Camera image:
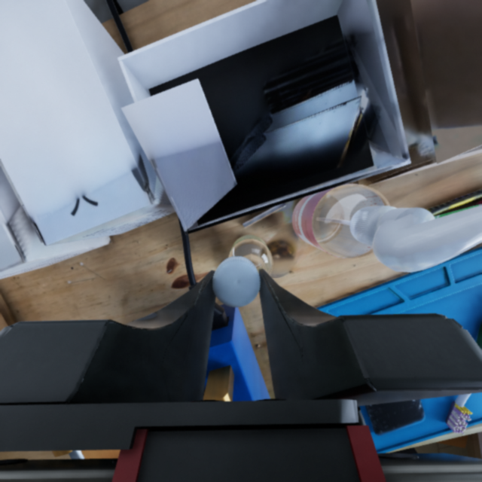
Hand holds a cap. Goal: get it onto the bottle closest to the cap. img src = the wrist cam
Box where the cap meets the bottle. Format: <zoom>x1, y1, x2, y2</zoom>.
<zoom>190, 230, 290, 330</zoom>
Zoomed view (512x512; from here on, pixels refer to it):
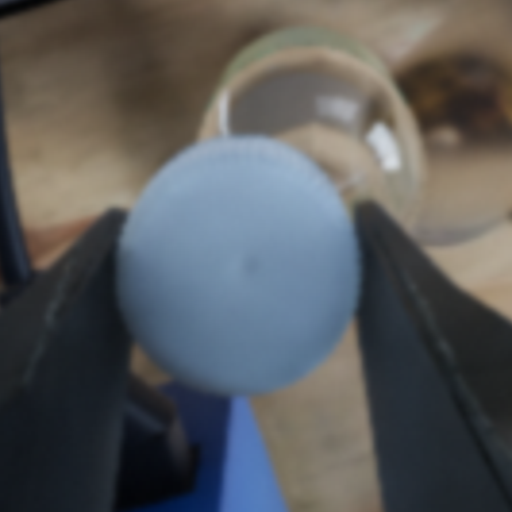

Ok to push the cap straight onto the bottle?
No. Tilt the cap's back end 7° farther from the camera, pivoting on its leading end. Move the cap 11 mm right. Then push it straight on.
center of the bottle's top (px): [313, 235]
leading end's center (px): [240, 241]
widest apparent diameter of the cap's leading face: 217 px
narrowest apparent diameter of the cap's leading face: 214 px
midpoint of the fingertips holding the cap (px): [239, 194]
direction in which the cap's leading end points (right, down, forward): [0.00, -0.02, 1.00]
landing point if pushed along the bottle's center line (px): [242, 228]
